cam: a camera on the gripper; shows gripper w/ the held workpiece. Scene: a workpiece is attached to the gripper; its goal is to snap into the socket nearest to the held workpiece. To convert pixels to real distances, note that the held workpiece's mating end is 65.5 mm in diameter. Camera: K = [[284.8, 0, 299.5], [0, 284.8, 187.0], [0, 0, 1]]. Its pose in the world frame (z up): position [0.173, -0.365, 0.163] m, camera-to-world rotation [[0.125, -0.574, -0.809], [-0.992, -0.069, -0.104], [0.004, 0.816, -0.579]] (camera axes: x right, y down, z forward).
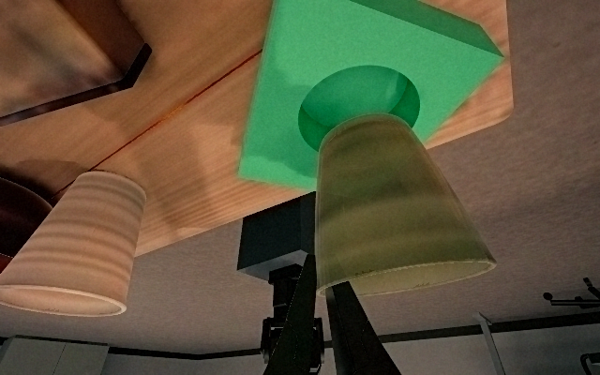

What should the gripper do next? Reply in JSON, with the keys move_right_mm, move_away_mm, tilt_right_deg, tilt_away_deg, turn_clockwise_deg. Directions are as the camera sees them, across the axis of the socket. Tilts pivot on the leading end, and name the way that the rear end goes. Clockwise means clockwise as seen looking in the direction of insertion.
{"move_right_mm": -1.0, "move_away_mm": -11.1, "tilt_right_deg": -4, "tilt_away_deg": -9, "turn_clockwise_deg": 0}
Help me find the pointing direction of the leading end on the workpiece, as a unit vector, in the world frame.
[0.12, 0.12, -0.99]
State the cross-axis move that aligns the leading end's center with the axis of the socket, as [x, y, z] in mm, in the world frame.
[9.7, 5.4, 0.0]
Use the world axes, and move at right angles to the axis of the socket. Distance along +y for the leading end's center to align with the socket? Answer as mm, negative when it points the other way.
5.4
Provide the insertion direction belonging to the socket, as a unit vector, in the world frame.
[0.00, 0.00, -1.00]
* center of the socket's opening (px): [357, 120]
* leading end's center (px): [363, 142]
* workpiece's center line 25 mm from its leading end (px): [372, 178]
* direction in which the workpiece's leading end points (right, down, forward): [-0.11, -0.88, 0.46]
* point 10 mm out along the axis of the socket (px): [359, 132]
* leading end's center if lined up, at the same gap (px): [359, 129]
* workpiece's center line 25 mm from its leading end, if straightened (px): [369, 175]
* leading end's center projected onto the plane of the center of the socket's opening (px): [361, 133]
